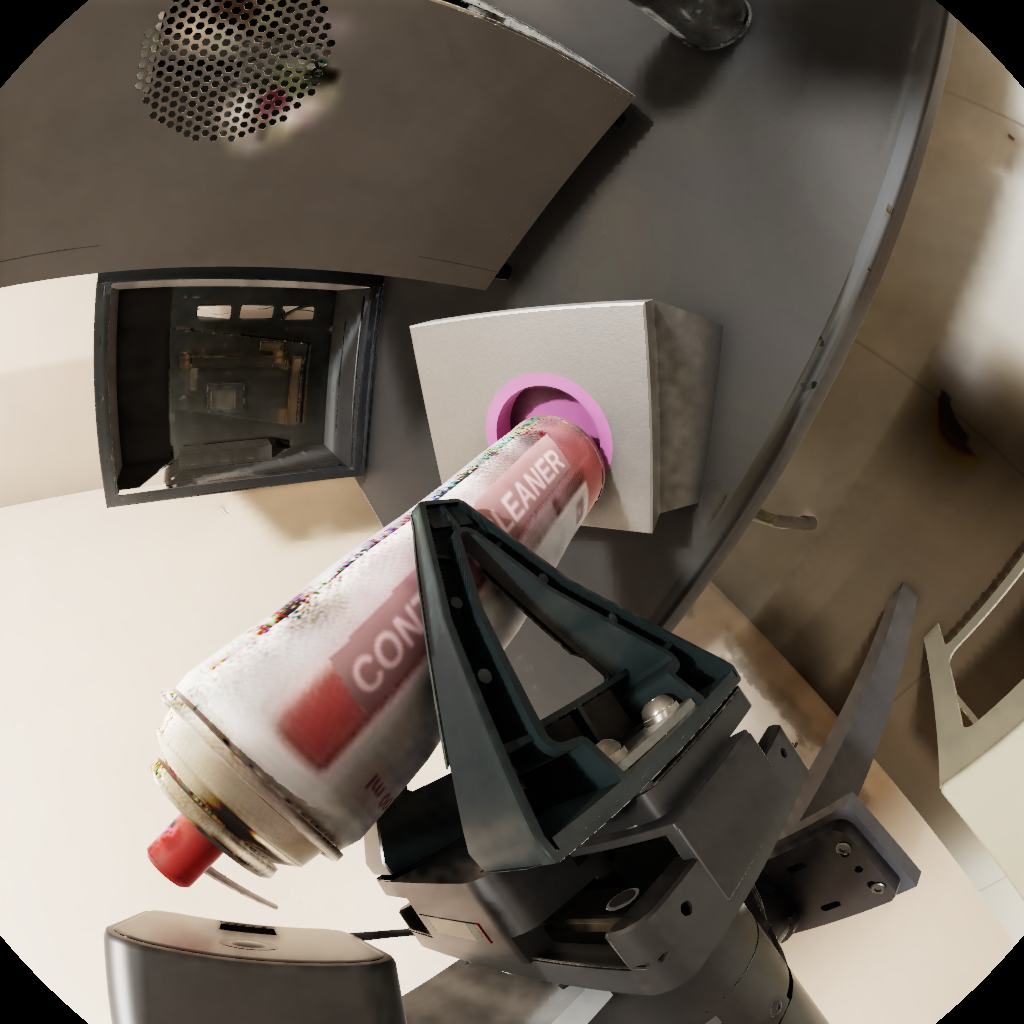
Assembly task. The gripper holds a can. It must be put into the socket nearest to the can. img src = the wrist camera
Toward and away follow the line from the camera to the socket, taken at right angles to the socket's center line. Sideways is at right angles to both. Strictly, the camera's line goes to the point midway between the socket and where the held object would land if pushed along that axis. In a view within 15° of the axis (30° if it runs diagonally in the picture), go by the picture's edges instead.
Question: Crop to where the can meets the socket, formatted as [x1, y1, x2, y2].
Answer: [150, 260, 740, 850]
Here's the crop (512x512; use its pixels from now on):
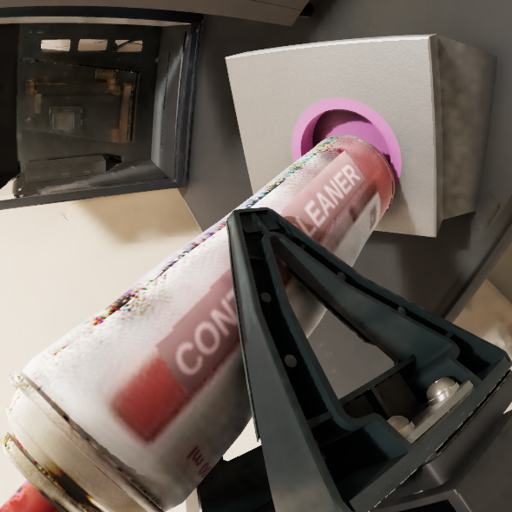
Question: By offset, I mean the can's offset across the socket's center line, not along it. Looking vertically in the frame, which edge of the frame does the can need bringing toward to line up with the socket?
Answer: The top edge
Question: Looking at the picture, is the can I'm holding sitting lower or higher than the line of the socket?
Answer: lower
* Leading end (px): [350, 179]
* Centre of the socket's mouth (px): [343, 157]
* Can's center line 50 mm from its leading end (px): [302, 230]
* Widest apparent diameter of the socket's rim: 98 px
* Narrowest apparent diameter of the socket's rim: 83 px
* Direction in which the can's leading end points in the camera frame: [0.44, -0.47, 0.76]
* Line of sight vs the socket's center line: 31 deg
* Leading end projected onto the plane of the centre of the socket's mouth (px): [352, 177]
